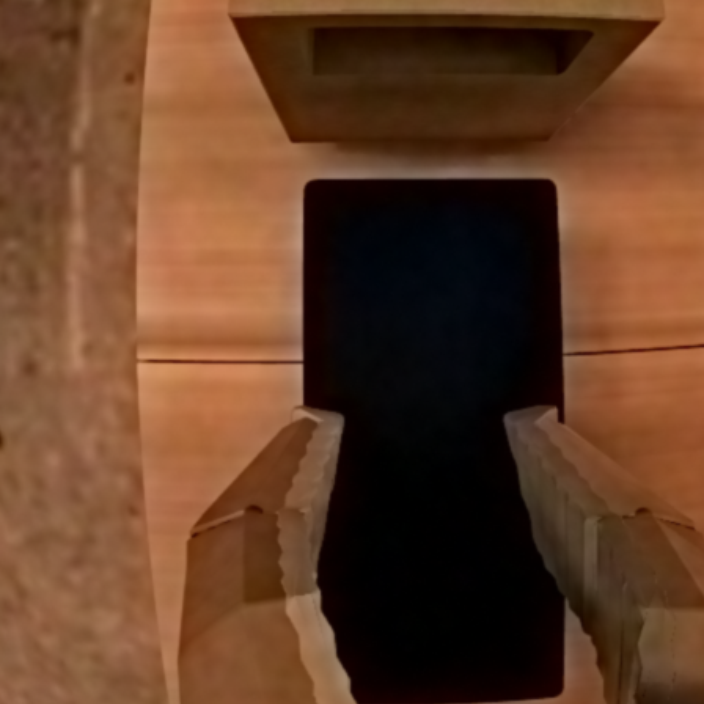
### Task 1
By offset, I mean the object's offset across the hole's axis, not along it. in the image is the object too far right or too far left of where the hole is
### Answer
too far left
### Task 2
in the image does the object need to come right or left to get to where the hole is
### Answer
right
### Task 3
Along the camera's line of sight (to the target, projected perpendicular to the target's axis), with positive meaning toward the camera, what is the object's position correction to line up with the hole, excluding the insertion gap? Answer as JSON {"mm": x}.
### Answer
{"mm": 29}
